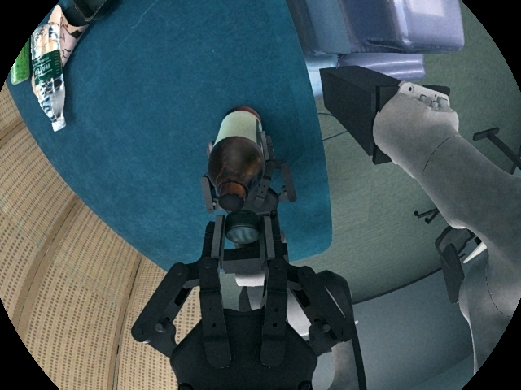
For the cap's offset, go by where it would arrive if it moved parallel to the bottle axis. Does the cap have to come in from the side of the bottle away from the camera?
No

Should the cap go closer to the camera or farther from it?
Farther

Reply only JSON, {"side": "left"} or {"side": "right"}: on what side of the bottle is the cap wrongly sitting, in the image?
{"side": "right"}
